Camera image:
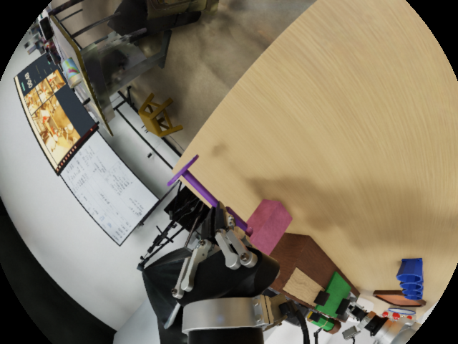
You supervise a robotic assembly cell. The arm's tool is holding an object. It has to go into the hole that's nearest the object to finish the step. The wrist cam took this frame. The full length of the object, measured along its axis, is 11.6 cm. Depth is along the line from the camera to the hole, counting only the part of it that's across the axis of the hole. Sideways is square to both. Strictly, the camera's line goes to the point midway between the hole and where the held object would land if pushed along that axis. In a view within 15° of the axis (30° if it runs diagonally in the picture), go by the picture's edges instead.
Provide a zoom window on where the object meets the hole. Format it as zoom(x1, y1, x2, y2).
zoom(180, 160, 280, 260)
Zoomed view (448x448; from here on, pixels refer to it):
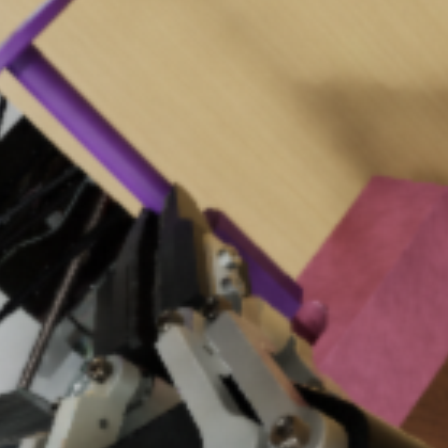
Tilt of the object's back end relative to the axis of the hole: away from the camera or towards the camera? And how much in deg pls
6° away
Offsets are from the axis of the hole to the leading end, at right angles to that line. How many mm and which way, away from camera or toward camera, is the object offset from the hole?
3.1 mm toward the camera.
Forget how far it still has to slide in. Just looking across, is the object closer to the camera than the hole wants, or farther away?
closer
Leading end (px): (281, 311)
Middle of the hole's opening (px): (299, 329)
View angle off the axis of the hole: 52°
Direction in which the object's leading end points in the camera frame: [0.66, 0.72, 0.23]
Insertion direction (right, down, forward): [0.63, 0.71, 0.32]
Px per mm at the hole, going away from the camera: 1.9
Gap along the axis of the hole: 12.3 mm
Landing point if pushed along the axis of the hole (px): (304, 332)
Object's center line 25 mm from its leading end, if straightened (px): (231, 264)
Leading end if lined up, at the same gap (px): (276, 308)
